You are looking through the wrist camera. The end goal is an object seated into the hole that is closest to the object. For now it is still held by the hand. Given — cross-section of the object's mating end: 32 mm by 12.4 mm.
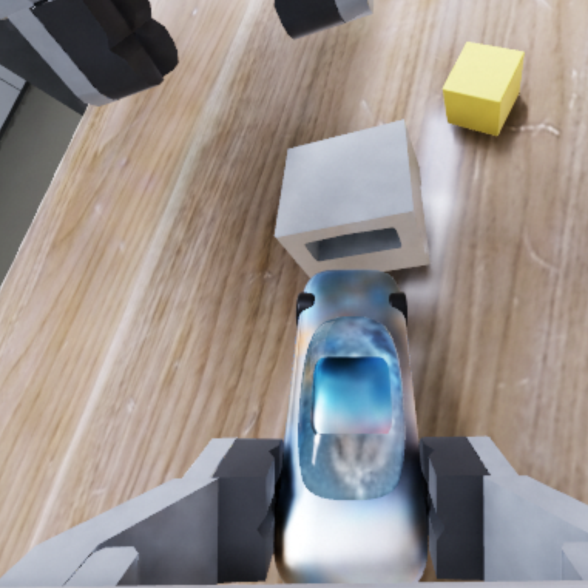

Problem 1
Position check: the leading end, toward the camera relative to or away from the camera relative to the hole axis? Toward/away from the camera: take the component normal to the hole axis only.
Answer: toward
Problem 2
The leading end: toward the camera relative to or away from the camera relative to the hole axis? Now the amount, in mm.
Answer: toward, 4 mm
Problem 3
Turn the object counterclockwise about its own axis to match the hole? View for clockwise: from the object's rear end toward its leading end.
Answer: yes
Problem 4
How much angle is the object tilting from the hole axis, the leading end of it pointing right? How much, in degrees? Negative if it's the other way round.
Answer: 0
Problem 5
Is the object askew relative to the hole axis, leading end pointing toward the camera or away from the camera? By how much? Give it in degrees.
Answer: away, 9°
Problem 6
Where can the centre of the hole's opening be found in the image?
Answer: (353, 244)
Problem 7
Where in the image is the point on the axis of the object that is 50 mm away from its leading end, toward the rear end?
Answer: (351, 436)
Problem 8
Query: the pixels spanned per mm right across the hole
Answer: 2.8
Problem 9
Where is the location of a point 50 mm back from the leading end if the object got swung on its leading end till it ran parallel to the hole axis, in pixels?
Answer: (349, 443)
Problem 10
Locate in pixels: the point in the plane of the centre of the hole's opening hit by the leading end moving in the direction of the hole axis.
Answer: (352, 237)
